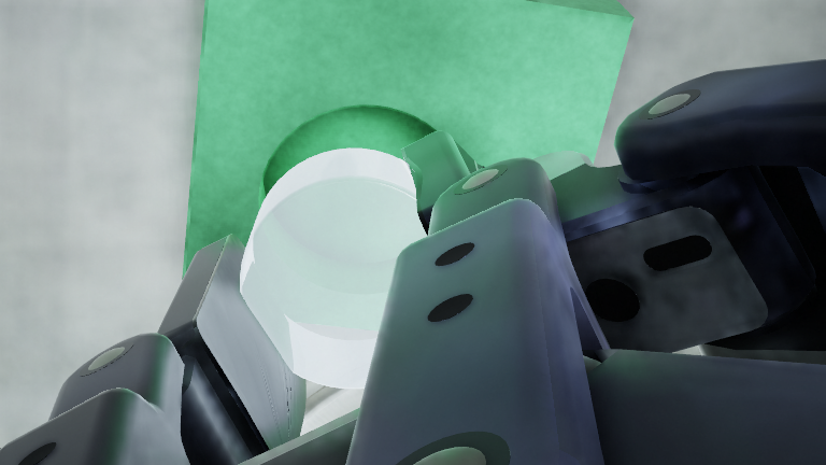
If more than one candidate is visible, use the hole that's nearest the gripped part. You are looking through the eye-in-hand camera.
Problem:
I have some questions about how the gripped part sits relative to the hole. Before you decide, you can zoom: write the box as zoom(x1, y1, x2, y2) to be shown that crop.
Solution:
zoom(190, 95, 560, 465)
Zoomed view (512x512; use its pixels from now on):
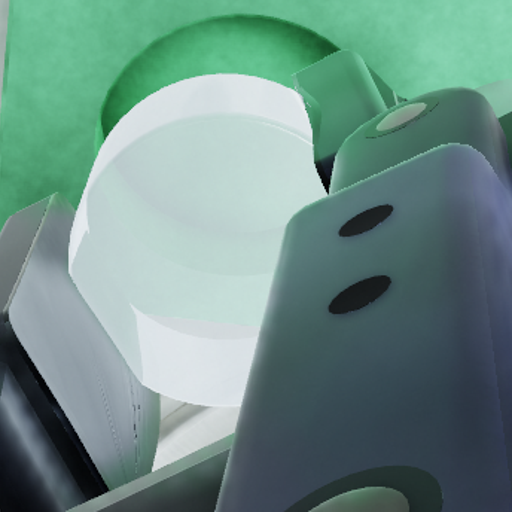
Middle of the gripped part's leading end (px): (226, 210)
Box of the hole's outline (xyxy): [94, 14, 384, 275]
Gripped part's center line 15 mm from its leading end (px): (226, 256)
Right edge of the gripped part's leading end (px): (365, 203)
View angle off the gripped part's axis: 17°
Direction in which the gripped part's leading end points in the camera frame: [-0.06, -0.28, 0.96]
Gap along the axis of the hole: 14.6 mm
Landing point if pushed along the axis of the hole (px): (224, 150)
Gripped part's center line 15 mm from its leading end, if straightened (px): (229, 284)
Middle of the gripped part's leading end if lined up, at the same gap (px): (245, 211)
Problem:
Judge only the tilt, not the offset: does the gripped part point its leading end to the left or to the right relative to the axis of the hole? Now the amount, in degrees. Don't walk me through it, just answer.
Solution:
Right, 1°
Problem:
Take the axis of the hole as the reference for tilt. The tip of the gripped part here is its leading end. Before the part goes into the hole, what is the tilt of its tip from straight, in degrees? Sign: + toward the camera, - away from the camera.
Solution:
-11°
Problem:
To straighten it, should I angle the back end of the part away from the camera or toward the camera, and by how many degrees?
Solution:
Away from the camera, 11 degrees
